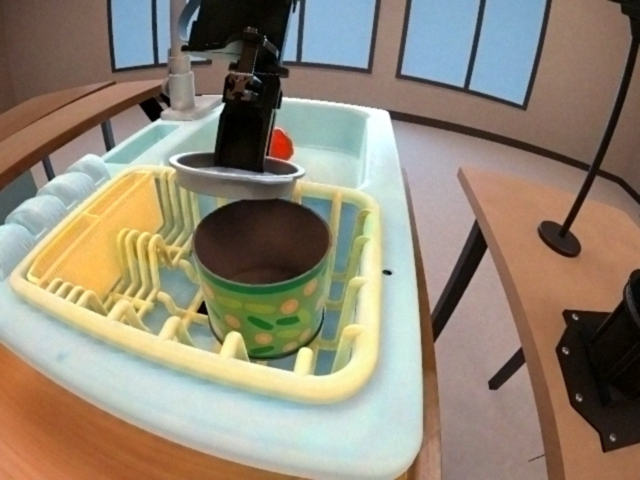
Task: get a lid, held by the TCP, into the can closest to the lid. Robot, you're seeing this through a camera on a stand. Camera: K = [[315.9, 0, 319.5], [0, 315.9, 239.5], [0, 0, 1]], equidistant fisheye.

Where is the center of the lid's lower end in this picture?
[235, 182]

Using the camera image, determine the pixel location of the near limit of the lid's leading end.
[237, 199]

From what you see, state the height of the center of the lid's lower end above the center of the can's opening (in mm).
14.2

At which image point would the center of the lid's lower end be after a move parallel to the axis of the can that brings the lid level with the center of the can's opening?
[237, 207]

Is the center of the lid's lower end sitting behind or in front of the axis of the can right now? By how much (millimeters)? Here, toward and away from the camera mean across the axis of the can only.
24.2 mm behind

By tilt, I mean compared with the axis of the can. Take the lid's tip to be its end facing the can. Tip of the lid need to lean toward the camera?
No

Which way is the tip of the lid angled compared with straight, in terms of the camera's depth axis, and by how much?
Toward the camera, 15°

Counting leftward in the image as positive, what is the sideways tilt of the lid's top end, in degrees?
-9°

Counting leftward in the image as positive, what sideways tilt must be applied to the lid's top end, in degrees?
9°

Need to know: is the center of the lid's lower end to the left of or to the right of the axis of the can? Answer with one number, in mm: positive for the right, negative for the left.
-10.4

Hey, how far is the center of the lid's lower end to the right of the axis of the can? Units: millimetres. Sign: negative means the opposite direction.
-10.4

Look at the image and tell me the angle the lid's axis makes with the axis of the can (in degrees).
18

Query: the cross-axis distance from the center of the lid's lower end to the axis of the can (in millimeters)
26.3
